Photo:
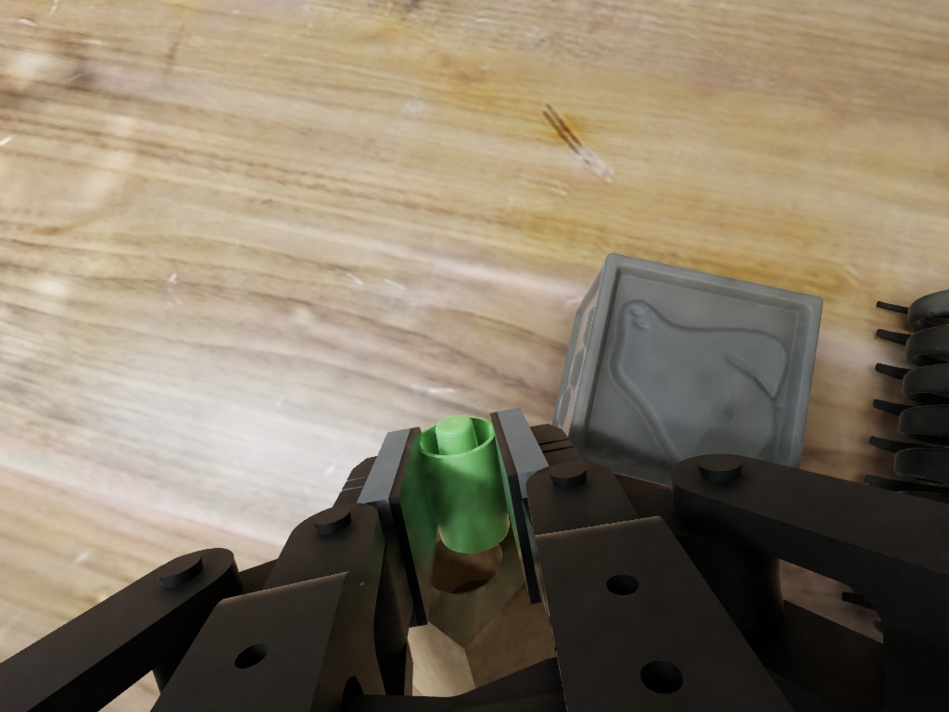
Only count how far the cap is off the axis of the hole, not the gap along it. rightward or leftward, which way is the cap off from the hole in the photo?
rightward

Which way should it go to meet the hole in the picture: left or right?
Left

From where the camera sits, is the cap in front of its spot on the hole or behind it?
behind

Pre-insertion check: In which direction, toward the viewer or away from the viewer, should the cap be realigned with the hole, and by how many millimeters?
Toward the viewer, 3.9 mm

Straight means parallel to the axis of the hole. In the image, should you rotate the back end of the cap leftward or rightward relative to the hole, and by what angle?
Leftward, 2°

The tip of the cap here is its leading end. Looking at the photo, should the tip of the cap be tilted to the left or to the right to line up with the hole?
To the right.

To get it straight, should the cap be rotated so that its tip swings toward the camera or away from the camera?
Away from the camera

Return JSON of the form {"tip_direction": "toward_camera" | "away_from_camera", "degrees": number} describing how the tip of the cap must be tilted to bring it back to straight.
{"tip_direction": "away_from_camera", "degrees": 4}

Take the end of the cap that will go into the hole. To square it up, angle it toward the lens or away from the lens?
Away from the lens
